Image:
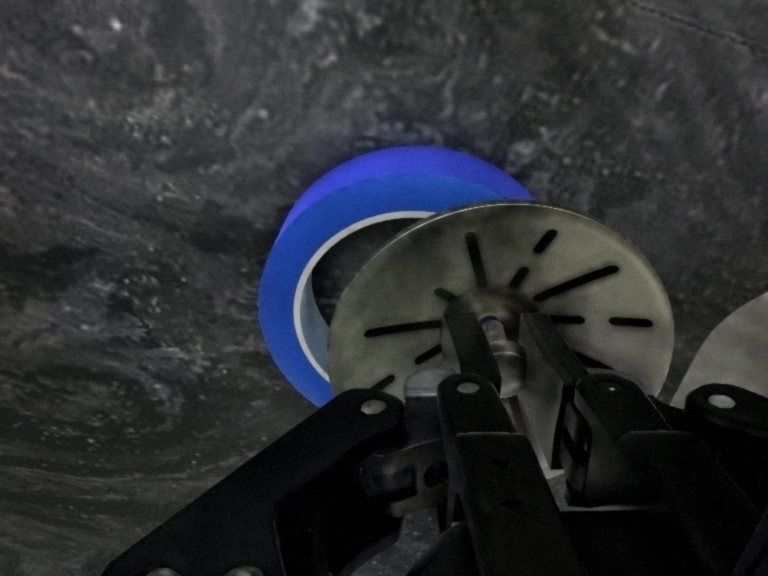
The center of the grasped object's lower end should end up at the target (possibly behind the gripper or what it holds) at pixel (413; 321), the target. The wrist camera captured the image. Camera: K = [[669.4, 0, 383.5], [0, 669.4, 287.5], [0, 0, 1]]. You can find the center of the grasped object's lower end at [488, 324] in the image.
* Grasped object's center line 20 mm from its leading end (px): [499, 368]
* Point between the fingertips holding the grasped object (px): [492, 348]
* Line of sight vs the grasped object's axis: 33°
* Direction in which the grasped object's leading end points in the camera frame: [0.00, -0.49, 0.87]
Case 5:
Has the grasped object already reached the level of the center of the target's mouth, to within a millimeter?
No
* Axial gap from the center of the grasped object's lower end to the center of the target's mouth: 34.2 mm
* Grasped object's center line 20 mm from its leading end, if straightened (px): [494, 370]
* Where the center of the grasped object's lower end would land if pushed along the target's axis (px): [480, 262]
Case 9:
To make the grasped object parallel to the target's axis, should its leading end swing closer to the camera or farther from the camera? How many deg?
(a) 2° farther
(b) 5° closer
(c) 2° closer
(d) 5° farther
c
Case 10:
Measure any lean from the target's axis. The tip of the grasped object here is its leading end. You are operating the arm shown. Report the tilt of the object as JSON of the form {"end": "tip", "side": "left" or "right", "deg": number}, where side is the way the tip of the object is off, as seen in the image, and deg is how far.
{"end": "tip", "side": "left", "deg": 3}
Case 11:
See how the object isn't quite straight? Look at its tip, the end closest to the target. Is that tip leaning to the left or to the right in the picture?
Left
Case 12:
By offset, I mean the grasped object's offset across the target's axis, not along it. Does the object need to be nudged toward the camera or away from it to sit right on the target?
Away from it
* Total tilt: 4°
